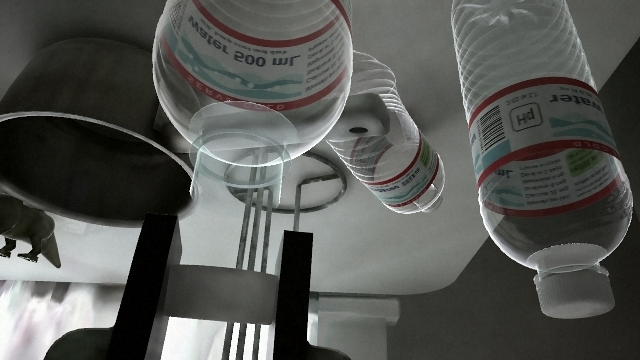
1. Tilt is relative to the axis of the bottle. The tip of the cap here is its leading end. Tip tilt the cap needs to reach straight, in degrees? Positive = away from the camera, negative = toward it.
+15°
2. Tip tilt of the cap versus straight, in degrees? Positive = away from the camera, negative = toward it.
-15°
